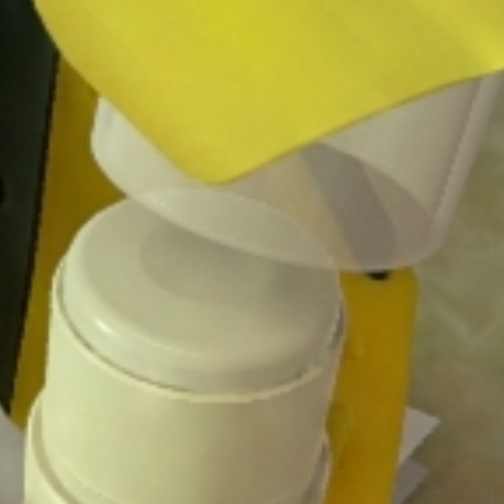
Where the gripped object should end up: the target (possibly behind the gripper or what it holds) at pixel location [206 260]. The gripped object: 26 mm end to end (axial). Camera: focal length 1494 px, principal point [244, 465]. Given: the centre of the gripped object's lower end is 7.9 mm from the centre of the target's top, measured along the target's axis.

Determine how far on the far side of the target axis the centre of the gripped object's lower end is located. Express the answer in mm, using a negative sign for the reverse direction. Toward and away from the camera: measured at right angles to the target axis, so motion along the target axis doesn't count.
-0.5
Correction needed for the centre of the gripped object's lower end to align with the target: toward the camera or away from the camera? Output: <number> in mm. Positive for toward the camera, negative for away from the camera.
-0.5
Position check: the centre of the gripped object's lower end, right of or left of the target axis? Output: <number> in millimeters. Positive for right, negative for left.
+3.6
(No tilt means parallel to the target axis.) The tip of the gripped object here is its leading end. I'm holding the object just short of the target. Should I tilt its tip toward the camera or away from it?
Away from the camera.
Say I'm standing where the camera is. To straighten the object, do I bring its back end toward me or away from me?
Toward
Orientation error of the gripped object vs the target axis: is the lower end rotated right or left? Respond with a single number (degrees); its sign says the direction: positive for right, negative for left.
-6
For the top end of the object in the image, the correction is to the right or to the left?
left
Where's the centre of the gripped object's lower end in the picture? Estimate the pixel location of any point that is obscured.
[269, 185]
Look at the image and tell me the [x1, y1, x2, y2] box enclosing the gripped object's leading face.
[89, 108, 443, 274]
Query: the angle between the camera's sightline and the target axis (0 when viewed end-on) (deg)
51°
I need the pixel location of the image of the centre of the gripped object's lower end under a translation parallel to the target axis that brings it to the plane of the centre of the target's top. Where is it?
[254, 272]
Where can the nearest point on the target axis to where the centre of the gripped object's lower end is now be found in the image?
[218, 172]
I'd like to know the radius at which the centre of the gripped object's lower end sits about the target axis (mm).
3.7 mm
